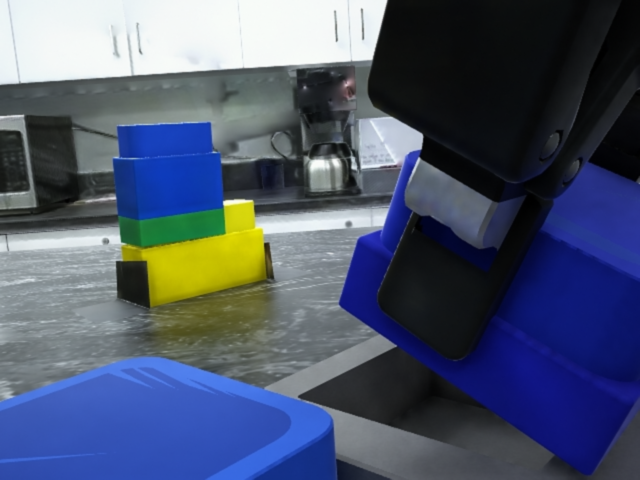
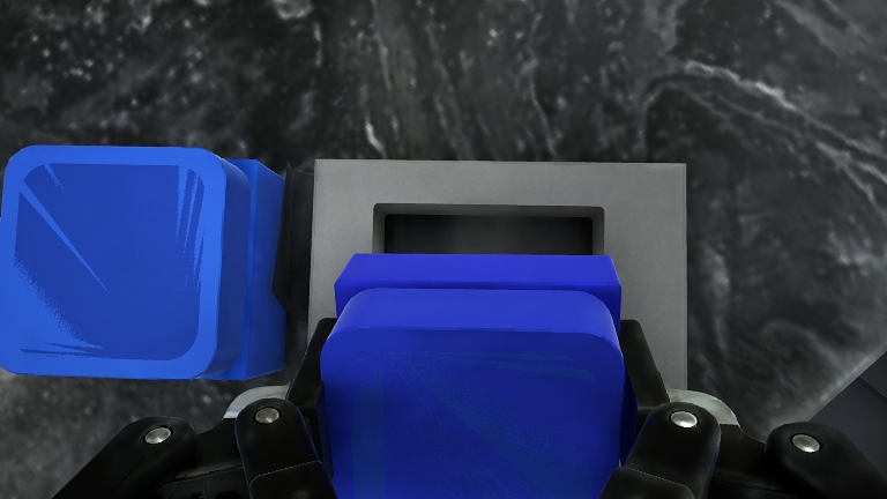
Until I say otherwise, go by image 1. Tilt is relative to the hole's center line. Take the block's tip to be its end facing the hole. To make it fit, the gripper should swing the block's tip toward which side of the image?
Right
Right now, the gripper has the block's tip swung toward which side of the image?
Left
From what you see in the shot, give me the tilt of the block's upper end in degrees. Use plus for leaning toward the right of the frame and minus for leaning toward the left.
21°
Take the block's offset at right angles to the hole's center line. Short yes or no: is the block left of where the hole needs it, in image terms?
No
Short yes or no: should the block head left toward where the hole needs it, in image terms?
Yes
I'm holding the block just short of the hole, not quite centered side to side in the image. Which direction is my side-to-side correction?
Leftward.
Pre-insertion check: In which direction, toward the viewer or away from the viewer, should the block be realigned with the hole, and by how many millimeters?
Away from the viewer, 6.7 mm
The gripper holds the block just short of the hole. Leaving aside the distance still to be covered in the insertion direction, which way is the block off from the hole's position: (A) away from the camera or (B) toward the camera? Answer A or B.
B
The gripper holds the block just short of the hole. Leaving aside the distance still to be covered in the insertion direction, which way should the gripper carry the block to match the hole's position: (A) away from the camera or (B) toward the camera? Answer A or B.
A
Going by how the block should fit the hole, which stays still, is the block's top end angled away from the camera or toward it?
The top end is angled 14 degrees toward the camera.
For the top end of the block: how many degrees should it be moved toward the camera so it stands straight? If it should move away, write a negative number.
-14°
